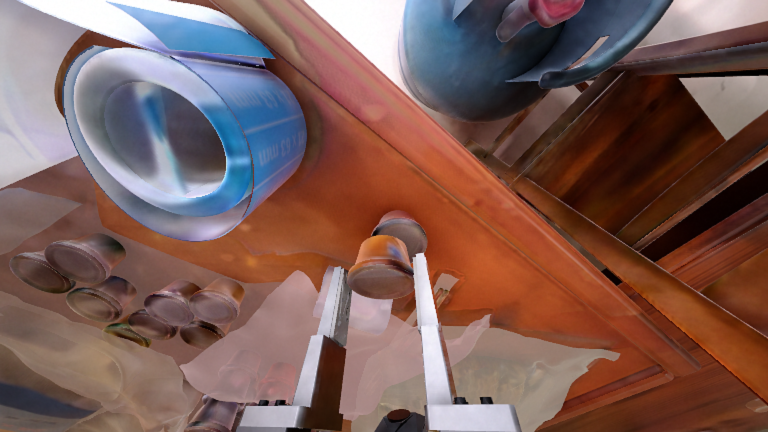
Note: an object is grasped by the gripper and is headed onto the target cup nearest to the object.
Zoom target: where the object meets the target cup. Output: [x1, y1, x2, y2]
[270, 150, 450, 330]
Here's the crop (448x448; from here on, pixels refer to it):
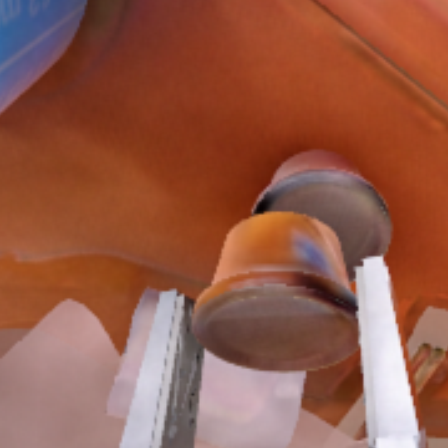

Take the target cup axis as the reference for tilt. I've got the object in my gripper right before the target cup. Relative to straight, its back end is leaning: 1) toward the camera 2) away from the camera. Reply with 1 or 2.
2

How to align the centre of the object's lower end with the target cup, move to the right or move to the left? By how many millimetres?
Right, 10.4 mm

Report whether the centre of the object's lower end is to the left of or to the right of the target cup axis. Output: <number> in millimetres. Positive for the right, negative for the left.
-10.4

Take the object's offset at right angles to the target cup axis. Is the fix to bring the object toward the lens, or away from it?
Away from the lens, 6.2 mm.

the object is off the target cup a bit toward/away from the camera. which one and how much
toward, 6.2 mm

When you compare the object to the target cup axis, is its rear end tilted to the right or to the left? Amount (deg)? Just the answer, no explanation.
Left, 1°
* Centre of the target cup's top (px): (320, 236)
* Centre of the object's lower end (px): (282, 245)
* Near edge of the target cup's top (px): (320, 174)
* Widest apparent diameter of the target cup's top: 143 px
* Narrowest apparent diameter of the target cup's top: 116 px
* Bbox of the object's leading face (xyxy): [225, 209, 339, 276]
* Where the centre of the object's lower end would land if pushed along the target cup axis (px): (283, 219)
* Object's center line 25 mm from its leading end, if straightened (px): (280, 312)
